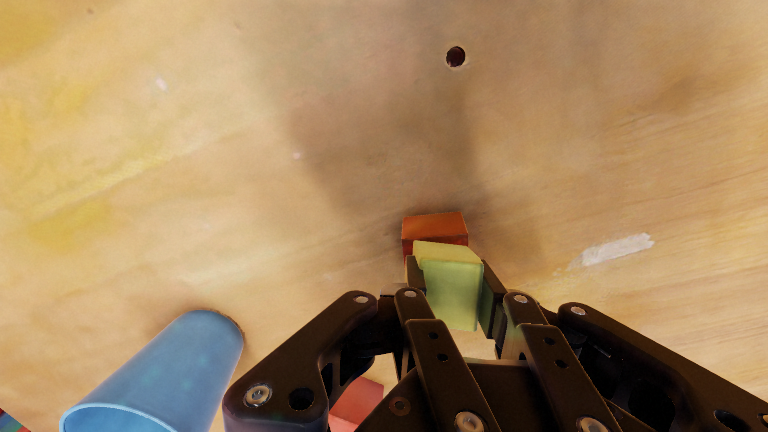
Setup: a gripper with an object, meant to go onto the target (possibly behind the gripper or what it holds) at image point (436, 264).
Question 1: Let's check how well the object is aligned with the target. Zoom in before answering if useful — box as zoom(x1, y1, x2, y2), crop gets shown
zoom(390, 200, 520, 330)
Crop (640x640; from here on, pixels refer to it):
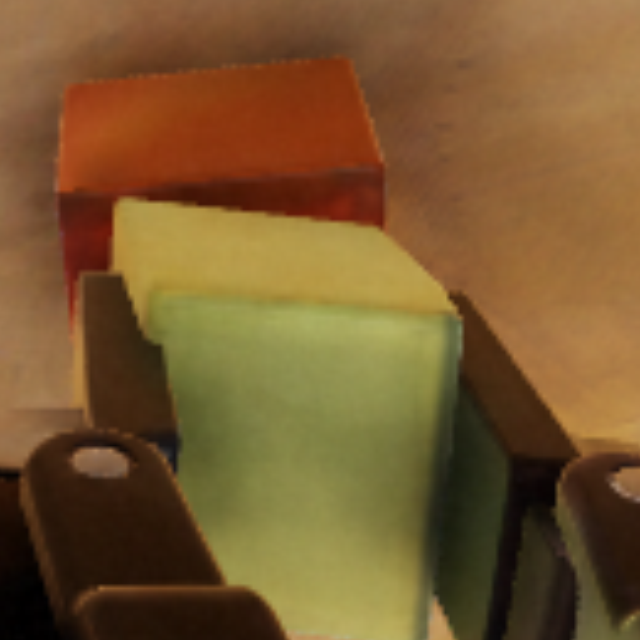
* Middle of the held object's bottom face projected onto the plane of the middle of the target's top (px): [232, 317]
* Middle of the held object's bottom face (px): [237, 349]

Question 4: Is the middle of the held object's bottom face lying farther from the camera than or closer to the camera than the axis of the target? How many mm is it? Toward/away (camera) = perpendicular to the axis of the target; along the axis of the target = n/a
0 mm

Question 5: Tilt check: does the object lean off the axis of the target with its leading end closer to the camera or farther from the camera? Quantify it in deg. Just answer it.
13° farther

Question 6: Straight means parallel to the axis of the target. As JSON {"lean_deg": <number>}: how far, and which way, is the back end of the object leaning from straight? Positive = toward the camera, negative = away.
{"lean_deg": 13}
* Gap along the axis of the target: 6 mm
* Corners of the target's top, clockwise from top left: [48, 192], [387, 160], [397, 434], [85, 456]
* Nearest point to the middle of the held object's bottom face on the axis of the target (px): [232, 349]
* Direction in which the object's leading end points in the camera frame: [0.11, -0.21, 0.97]
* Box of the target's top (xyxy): [48, 160, 397, 456]
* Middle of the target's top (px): [228, 316]
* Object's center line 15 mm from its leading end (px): [246, 406]

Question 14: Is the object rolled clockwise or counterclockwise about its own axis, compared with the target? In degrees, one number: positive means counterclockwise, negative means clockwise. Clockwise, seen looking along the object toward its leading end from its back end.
-9

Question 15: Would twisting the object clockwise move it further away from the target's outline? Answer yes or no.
Yes
